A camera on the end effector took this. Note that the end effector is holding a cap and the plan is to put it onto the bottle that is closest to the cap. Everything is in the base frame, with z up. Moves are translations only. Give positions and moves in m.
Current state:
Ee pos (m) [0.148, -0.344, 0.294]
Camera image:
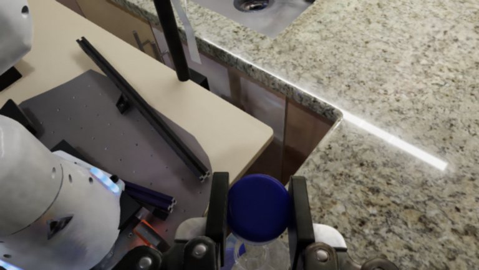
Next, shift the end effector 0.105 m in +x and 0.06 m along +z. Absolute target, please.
[0.253, -0.344, 0.354]
